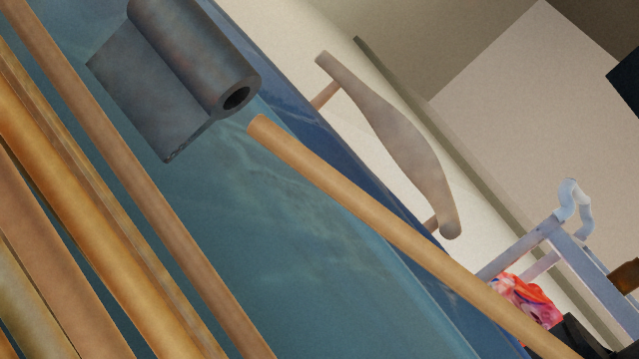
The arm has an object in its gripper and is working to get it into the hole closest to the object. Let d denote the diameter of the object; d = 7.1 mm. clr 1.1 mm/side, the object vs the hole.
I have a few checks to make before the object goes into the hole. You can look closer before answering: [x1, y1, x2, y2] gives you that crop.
[210, 20, 390, 200]
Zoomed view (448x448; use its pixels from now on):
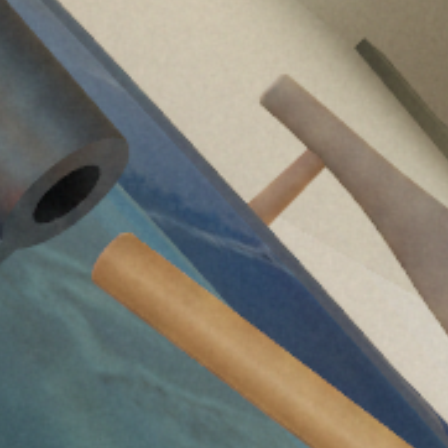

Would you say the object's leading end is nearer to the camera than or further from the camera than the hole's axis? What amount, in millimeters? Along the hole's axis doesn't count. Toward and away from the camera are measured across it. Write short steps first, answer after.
Leading end at [109, 255], hole at [67, 194]
Gap along the axis ≈ 7.6 mm
Pushed straight in, it lands at [68, 206]
Its miss has a component of 10.3 px further from the camera
Scale that way ≈ 3.23 px/mm
Offset = 10.3 / 3.23 = 3.2 mm
Final answer: Further, 3.2 mm

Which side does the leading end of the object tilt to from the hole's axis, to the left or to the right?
Left

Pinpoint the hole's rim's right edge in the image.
[99, 167]

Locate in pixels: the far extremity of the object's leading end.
[114, 262]

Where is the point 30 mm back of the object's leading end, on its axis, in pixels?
[318, 415]

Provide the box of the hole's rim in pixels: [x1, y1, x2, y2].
[33, 165, 100, 223]

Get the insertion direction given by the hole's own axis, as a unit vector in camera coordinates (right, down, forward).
[-0.64, -0.75, 0.16]

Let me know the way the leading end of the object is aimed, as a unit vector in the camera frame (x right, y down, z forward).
[-0.79, -0.60, 0.11]

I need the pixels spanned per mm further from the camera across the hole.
3.3
